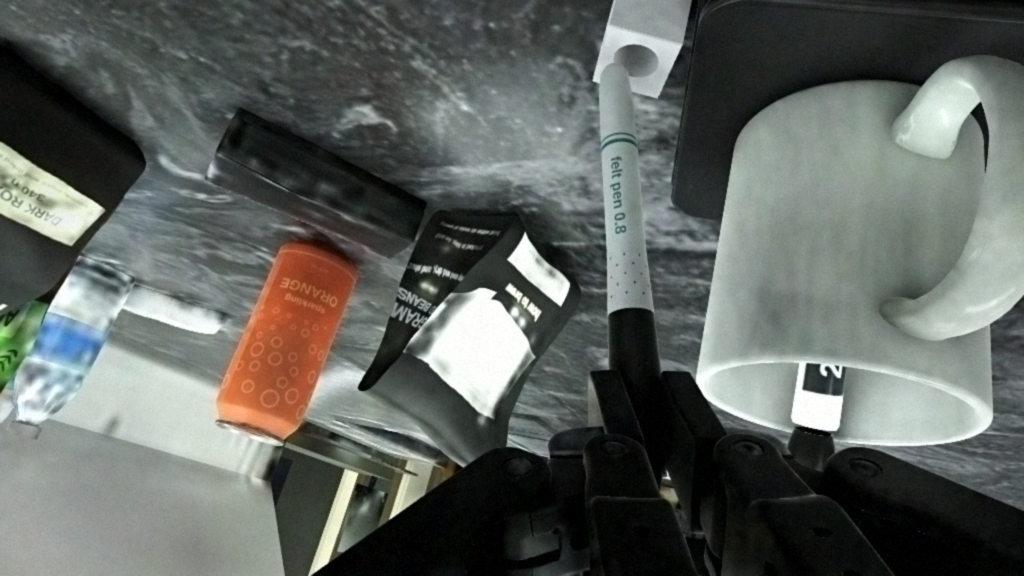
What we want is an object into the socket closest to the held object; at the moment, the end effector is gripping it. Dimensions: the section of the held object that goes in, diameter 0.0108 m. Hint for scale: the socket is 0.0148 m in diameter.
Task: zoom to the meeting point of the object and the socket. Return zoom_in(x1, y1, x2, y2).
zoom_in(560, 0, 720, 160)
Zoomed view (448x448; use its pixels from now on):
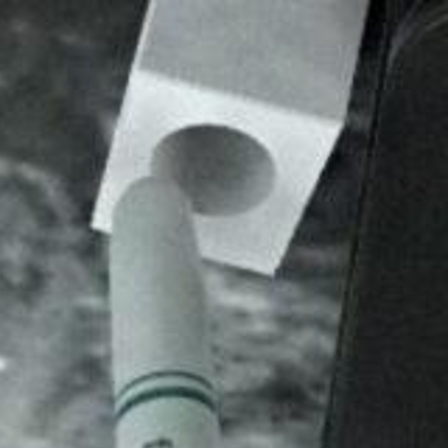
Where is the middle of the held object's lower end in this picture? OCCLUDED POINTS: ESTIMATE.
(150, 191)
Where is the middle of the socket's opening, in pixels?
(212, 171)
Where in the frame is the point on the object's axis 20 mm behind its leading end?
(160, 330)
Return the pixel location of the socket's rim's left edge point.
(150, 158)
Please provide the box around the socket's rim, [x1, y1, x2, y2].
[149, 124, 276, 216]
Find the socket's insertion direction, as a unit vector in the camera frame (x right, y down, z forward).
[0.25, -0.90, 0.37]
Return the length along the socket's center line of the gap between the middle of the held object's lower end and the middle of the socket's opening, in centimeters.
0.53
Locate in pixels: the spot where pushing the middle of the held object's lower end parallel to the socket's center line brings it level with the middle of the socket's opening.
(158, 156)
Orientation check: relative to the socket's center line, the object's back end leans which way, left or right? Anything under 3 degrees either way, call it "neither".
right
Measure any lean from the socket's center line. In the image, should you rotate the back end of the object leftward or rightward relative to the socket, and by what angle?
Leftward, 14°
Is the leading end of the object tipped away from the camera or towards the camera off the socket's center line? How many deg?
3 degrees away
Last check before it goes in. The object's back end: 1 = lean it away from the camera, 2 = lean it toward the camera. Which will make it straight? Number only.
1
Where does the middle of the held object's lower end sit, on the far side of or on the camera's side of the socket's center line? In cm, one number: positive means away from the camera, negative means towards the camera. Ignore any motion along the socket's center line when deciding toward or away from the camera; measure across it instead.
-0.06
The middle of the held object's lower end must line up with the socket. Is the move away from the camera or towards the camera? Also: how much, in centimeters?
0.06 cm away
